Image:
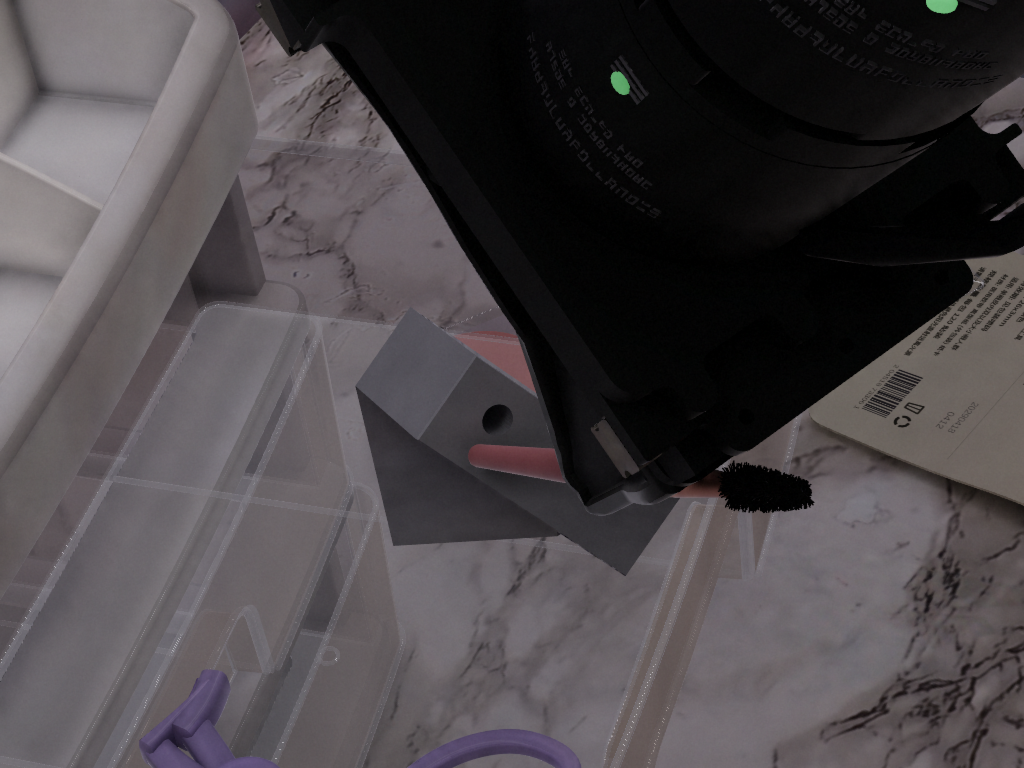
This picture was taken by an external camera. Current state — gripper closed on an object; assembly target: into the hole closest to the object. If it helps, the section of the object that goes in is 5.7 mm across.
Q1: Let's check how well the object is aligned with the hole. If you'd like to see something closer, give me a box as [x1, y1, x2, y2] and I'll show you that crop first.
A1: [390, 360, 600, 570]
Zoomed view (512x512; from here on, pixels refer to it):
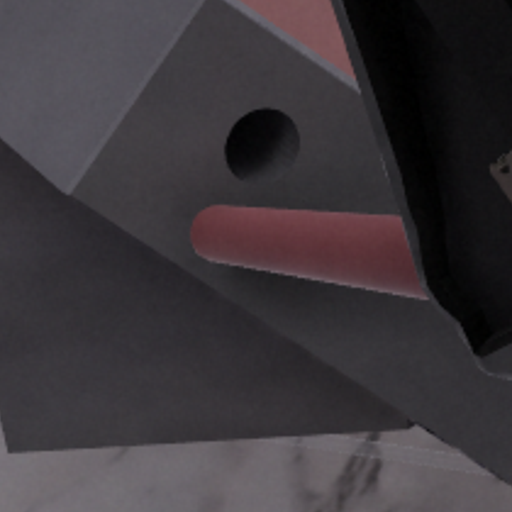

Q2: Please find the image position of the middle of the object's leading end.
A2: [211, 232]

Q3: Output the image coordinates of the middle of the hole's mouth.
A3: [262, 146]

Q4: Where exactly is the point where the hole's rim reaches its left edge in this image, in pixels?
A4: [224, 151]

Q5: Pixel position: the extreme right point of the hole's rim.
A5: [299, 142]

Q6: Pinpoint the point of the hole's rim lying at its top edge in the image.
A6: [262, 108]

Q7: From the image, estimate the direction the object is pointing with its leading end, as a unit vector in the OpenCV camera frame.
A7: [-0.46, -0.03, 0.89]

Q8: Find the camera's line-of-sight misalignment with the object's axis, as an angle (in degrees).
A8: 27°

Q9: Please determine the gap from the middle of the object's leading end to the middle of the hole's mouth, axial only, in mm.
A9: 3.0 mm

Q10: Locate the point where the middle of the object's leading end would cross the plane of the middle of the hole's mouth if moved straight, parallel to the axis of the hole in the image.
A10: [198, 222]

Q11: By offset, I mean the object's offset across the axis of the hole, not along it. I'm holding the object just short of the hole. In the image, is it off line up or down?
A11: down

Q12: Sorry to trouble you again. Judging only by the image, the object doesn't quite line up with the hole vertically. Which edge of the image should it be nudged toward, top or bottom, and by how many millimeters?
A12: Top, 5.9 mm

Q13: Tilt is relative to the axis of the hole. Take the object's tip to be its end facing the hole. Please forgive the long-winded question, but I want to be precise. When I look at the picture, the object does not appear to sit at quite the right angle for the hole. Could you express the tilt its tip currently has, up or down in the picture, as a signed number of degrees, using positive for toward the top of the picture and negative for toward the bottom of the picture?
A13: -14°
